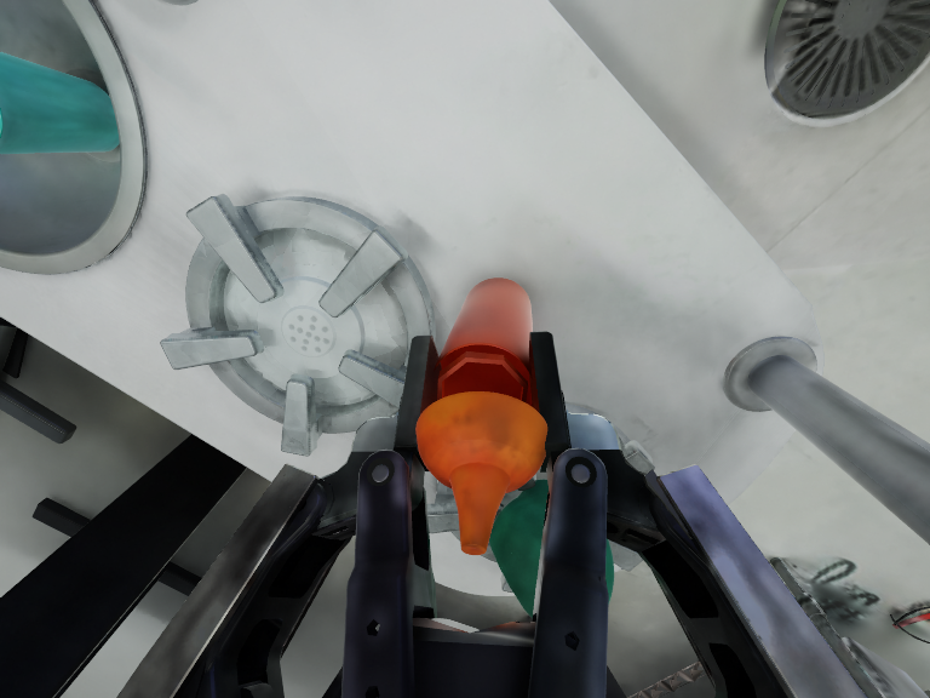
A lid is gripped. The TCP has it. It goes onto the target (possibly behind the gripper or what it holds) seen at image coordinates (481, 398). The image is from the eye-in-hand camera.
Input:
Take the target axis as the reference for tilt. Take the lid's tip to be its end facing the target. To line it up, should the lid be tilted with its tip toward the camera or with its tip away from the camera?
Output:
Tilt it 16° with its tip away from the camera.
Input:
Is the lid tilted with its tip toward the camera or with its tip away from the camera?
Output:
It's tilted 16° with its tip toward the camera.
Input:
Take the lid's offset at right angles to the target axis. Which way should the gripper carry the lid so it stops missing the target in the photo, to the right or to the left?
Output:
It should carry it to the left.
